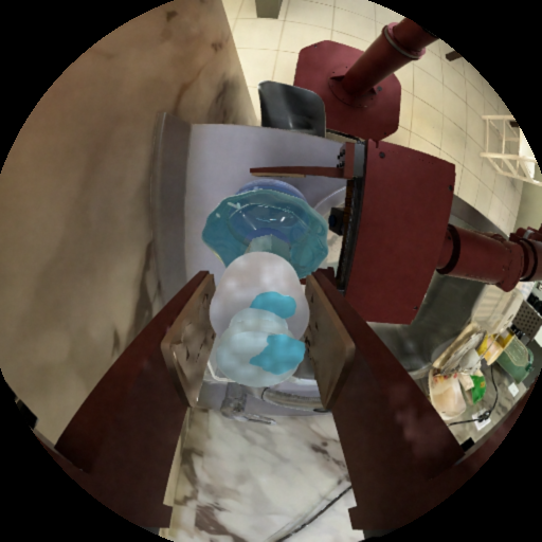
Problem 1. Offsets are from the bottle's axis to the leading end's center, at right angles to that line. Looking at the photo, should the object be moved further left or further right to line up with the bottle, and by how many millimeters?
Further right, 2.4 mm
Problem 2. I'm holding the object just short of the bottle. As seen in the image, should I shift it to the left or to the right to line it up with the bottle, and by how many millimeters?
To the right, 2.4 mm
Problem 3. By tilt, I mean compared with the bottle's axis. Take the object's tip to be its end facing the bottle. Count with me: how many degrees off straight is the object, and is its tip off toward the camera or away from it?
6.9 degrees, away from the camera.
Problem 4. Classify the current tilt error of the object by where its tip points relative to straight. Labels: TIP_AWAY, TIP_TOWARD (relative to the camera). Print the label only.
TIP_AWAY
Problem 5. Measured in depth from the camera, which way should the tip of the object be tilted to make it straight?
Toward the camera
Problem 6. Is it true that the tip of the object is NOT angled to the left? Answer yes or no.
no
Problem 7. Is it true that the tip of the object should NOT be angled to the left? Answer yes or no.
yes
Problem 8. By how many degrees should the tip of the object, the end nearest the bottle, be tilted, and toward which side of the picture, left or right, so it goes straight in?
1.7° to the right
